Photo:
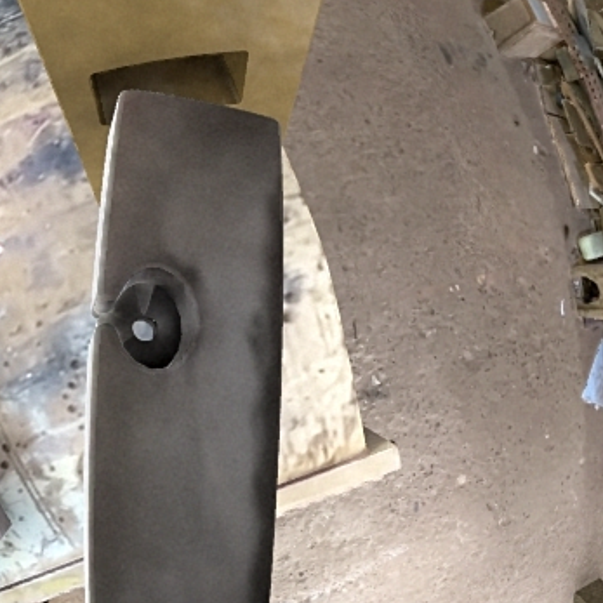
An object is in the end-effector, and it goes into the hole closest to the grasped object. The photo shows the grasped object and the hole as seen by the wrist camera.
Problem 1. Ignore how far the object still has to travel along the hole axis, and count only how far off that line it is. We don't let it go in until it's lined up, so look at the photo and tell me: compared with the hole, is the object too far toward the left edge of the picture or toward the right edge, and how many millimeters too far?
Toward the right edge, 3 mm

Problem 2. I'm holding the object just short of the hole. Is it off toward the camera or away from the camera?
It's off toward the camera.

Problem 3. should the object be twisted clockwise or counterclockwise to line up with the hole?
counterclockwise

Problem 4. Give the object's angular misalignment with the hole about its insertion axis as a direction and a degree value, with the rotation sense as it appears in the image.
clockwise 16 deg

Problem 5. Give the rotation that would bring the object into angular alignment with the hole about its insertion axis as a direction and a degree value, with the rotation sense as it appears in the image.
anticlockwise 16 deg

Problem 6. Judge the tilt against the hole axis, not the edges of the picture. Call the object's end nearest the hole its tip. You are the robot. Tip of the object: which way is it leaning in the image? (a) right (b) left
a

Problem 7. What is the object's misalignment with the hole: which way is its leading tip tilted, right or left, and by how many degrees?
Right, 14 degrees

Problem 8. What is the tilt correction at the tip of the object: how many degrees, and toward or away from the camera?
2° away from the camera

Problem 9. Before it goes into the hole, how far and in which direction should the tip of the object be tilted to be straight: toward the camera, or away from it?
2° away from the camera

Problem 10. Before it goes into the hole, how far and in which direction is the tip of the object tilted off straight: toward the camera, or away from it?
2° toward the camera
